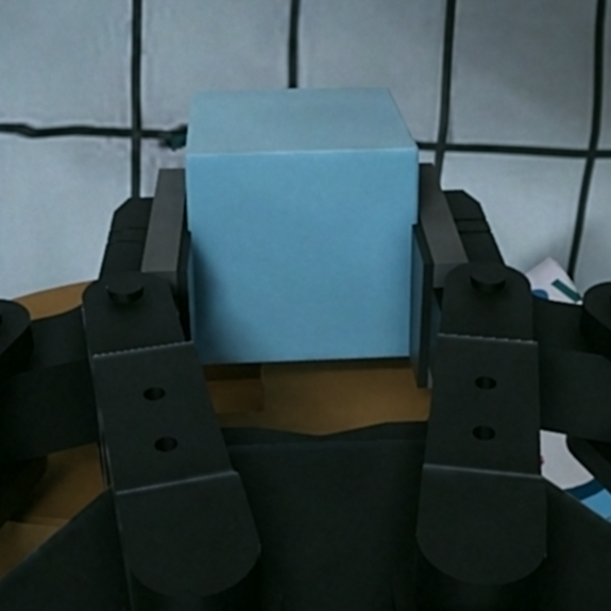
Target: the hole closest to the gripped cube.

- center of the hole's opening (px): (159, 367)
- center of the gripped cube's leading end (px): (298, 311)
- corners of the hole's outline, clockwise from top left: (68, 330), (259, 321), (265, 410), (38, 422)
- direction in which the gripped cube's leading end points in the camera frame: [0.00, 0.94, 0.34]
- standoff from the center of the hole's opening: 10 mm
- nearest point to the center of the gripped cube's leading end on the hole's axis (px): (156, 315)
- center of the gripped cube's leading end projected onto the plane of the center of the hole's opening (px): (300, 363)
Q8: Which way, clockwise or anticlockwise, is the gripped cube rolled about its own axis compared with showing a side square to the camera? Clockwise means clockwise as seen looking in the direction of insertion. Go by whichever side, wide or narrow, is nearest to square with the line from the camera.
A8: anticlockwise
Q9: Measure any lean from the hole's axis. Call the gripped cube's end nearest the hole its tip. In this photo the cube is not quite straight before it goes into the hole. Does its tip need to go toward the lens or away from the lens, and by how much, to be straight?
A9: Toward the lens, 4°
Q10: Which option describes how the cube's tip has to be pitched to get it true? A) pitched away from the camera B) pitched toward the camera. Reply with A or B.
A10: B
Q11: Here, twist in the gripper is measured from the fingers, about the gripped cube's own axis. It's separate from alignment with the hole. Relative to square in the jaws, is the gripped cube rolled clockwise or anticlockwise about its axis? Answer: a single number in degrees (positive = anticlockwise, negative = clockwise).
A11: 1
